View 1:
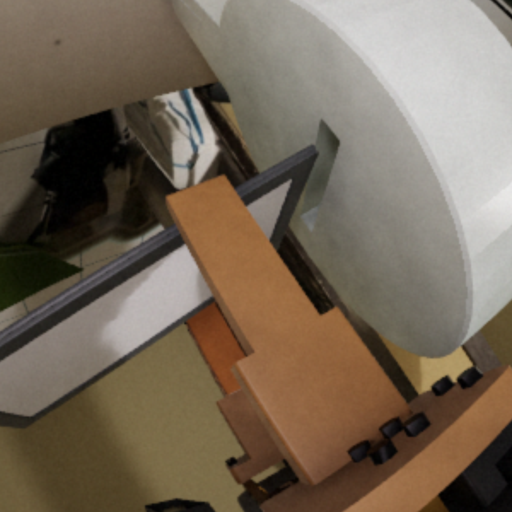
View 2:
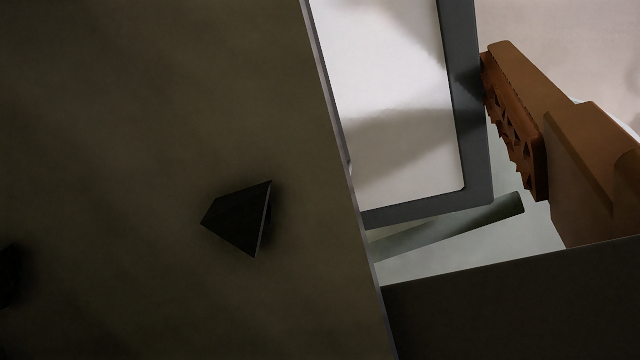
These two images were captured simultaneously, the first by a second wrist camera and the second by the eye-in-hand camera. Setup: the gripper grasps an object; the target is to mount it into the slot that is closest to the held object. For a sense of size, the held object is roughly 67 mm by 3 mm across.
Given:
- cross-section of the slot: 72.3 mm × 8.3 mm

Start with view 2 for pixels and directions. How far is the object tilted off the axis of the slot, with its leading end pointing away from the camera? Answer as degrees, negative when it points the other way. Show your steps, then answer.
Leading end at (361, 227)
10 mm back along its center line: (352, 202)
If it were straight, that would be at (342, 201)
The difference has a component of 4.9 px toward the camera
At about 2.29 px/mm, that's 4.9 / 2.29 = 2.1 mm
Its tail end leans asin(2.1 / 10) = 12° that way, so its leading end points away from the camera
Answer: 12
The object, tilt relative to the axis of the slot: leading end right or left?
Left
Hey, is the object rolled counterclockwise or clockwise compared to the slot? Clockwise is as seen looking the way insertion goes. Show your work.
Across its leading end, its midline runs from (242, 253) to (490, 200)
Matched to the slot, that would run from (243, 247) to (492, 205)
So it's rolled about 3° counterclockwise
Answer: Counterclockwise
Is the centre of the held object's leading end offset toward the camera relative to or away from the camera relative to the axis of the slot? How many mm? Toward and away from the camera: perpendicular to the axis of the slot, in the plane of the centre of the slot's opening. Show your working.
View 2: leading end at (361, 227), slot at (388, 246)
View 1: leading end at (289, 213), slot at (315, 188)
Let g be the gap along the axis, d the offset away from view 2's camera, and s the offset to the right in view 2
s ≈ -2.9 mm
In view 2 it looks 7.9 mm out along the axis: 0.76 g + 0.65 d + 0.01 s = 7.9
In view 1 it looks 2.7 mm across the axis (down is positive): -0.75 d - 0.66 s = 2.7
Solving: g = 11.3 mm, d = -1.0 mm
Answer: Toward, 1.0 mm
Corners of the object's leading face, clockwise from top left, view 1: (312, 144), (320, 151), (274, 259), (269, 254)
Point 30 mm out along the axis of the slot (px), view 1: (235, 235)
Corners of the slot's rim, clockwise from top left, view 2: (279, 274), (518, 189), (525, 212), (275, 296)
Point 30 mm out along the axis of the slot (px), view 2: (333, 168)
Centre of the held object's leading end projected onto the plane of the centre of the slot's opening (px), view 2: (381, 255)
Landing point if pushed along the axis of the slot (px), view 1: (318, 196)
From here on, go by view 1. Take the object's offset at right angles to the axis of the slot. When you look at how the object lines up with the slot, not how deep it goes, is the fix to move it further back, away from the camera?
No
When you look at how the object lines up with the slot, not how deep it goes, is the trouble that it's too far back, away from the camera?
Yes
